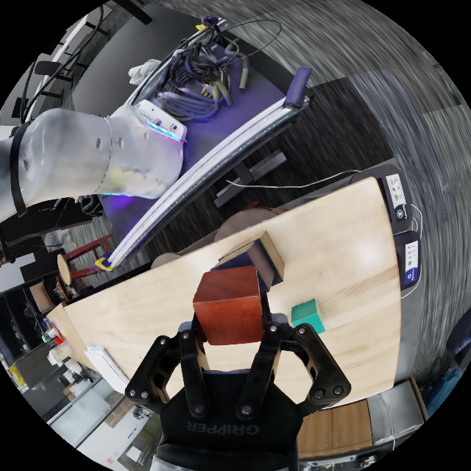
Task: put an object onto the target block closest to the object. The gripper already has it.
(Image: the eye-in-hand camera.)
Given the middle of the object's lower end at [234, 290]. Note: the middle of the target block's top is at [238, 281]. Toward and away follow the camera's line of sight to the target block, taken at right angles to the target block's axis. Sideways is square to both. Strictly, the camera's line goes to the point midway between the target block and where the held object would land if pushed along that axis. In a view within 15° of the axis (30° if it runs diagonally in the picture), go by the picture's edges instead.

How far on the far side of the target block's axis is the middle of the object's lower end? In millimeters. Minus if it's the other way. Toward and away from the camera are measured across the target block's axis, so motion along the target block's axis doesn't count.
3
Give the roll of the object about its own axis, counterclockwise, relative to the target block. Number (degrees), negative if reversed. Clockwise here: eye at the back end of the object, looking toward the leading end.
-21.1
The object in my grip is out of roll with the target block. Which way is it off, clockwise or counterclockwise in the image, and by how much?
Clockwise, by 21.1°.
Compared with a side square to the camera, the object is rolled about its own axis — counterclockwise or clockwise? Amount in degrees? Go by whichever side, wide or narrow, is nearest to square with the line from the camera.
Counterclockwise, 15.3 degrees
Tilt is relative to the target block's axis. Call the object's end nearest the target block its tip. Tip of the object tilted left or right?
Left
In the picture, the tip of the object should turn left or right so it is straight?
right
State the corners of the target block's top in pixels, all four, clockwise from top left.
[209, 270], [247, 251], [270, 291], [231, 306]
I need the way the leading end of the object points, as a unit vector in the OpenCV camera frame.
[0.04, -0.29, 0.95]
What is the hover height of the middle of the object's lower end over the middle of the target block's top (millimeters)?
15 mm
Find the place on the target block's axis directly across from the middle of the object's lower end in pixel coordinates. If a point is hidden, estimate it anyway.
[234, 287]
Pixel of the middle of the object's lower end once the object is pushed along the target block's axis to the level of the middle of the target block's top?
[238, 284]
